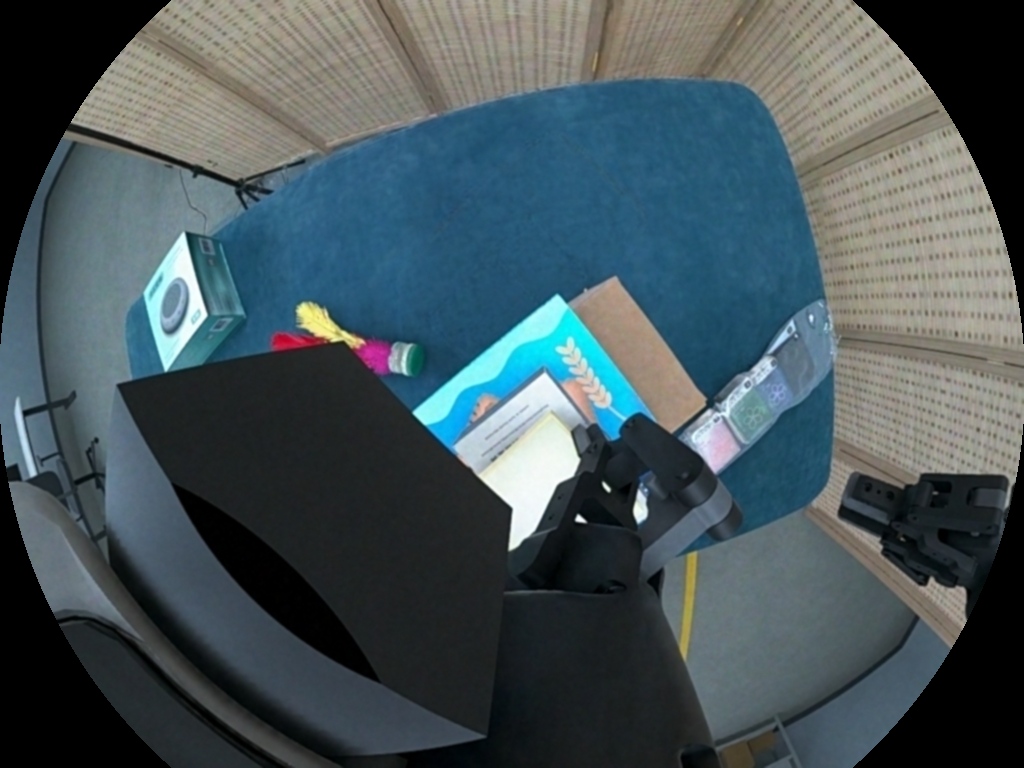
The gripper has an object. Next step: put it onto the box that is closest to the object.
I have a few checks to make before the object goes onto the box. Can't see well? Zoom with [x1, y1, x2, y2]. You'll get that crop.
[280, 280, 630, 630]
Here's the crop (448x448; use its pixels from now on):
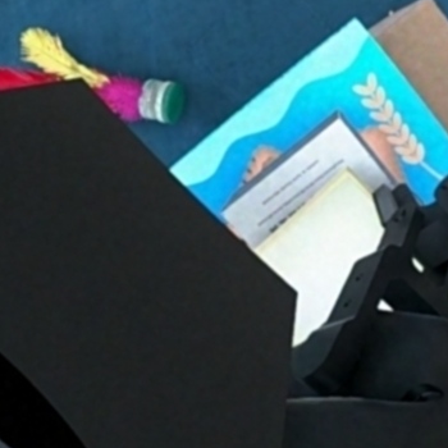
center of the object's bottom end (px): (346, 276)
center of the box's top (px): (357, 260)
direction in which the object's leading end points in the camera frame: [0.05, -0.18, 0.98]
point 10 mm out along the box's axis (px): (358, 270)
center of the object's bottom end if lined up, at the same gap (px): (357, 262)

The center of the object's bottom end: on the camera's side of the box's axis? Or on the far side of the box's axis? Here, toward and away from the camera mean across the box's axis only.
far side

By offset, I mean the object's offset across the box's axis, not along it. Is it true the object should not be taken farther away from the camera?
Yes

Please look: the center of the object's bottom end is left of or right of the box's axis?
left

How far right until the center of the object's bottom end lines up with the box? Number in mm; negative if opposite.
6

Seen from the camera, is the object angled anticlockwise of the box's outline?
Yes

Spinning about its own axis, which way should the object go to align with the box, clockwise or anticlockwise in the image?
It should go clockwise.
